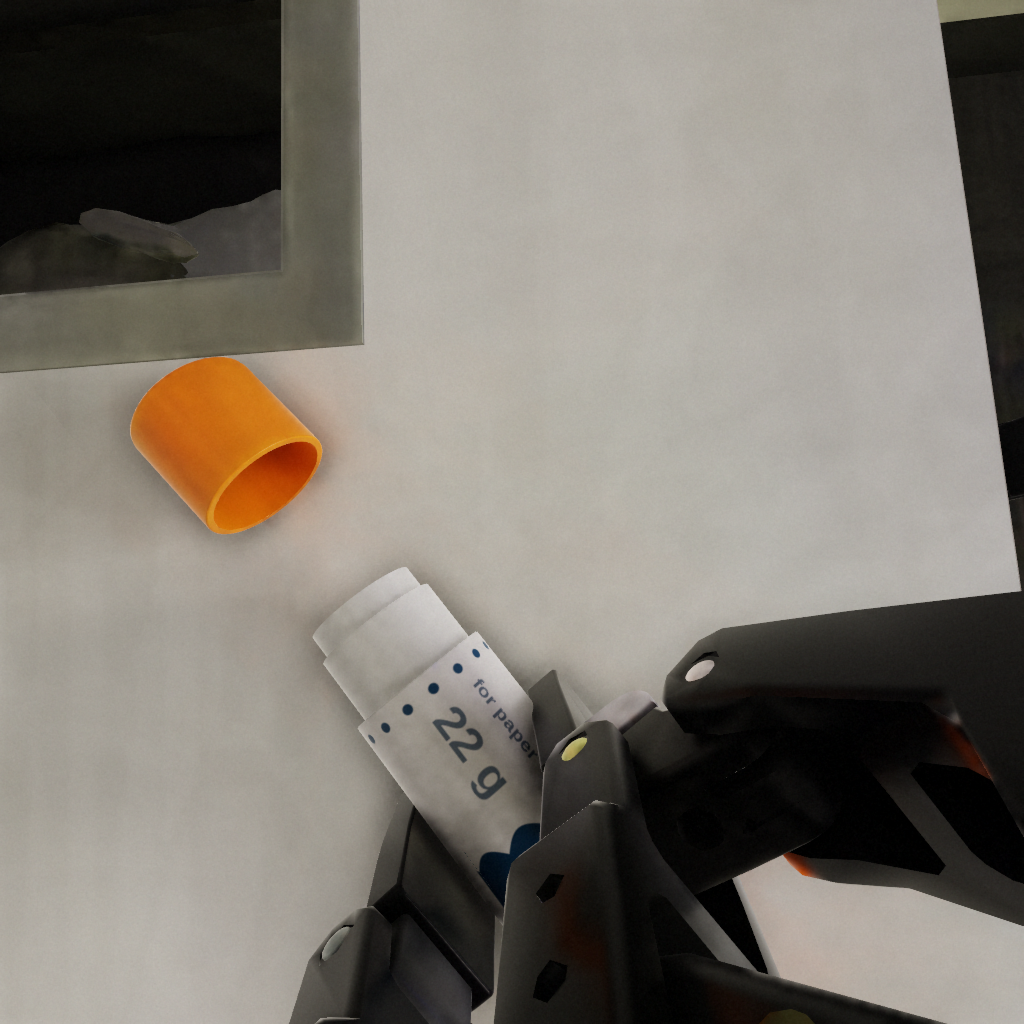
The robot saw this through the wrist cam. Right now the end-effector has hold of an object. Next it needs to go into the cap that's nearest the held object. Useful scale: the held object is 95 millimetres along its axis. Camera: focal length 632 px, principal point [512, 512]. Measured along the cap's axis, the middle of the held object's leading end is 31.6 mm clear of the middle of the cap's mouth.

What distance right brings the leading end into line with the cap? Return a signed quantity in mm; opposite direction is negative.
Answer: 2.2
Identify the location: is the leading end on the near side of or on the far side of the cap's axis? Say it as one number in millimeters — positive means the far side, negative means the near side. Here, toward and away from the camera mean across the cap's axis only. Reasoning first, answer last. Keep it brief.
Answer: Leading end at [361, 602], cap at [268, 486]
Gap along the axis ≈ 31.6 mm
Pushed straight in, it lands at [253, 487]
Its miss has a component of 8.5 px to the near side
Scale that way ≈ 2.2 px/mm
Offset = 8.5 / 2.2 = 3.9 mm
=> -3.9
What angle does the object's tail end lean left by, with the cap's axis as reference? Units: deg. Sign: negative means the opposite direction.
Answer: 6
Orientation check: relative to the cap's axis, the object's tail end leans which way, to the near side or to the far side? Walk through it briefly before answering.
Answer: Leading end at [361, 602]
50 mm back along its center line: [529, 822]
If it were straight, that would be at [550, 804]
The difference has a component of 2.5 px to the far side
At about 1.2 px/mm, that's 2.5 / 1.2 = 2.1 mm
Its tail end leans asin(2.1 / 50) = 2° that way, so its leading end points to the near side
=> far side
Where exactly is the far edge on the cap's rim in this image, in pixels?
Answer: [284, 504]
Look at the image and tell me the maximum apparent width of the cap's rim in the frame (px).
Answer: 126 px
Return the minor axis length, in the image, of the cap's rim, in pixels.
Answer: 52 px
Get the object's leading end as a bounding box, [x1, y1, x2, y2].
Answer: [312, 567, 407, 638]
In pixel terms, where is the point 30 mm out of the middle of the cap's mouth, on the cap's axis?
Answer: [367, 591]
